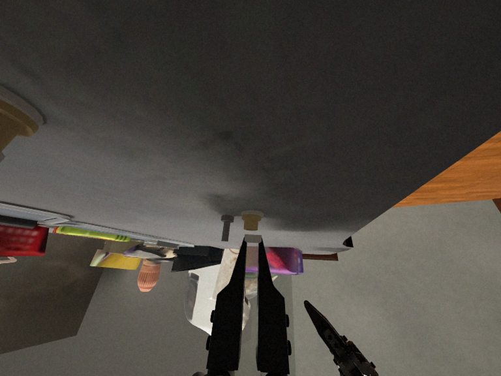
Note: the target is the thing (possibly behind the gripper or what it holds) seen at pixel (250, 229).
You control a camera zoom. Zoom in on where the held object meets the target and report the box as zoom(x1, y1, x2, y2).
zoom(230, 180, 330, 280)
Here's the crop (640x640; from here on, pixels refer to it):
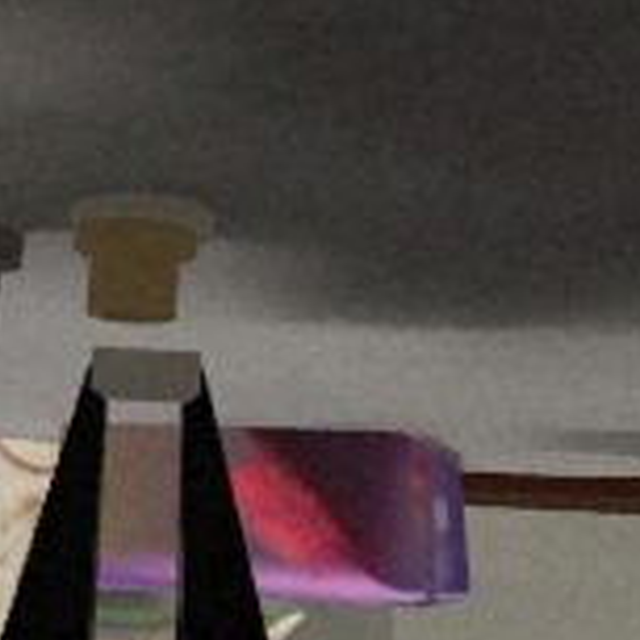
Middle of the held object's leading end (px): (146, 350)
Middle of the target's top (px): (131, 316)
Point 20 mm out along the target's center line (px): (118, 519)
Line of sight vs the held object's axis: 89°
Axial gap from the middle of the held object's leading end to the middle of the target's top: 3 mm
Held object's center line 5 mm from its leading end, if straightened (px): (144, 399)
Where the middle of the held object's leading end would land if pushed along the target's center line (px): (148, 317)

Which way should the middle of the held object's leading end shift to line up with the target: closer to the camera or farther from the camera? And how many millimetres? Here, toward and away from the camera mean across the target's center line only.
Hard to tell from this view: probably between 6 mm closer and 4 mm farther. I'd look again from closer, or from another side.

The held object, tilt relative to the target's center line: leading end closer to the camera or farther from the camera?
Closer

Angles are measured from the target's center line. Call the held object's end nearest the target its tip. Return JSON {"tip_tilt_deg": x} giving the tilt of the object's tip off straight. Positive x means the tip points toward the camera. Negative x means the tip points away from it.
{"tip_tilt_deg": 8}

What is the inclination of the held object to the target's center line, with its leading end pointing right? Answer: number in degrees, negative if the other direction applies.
-1
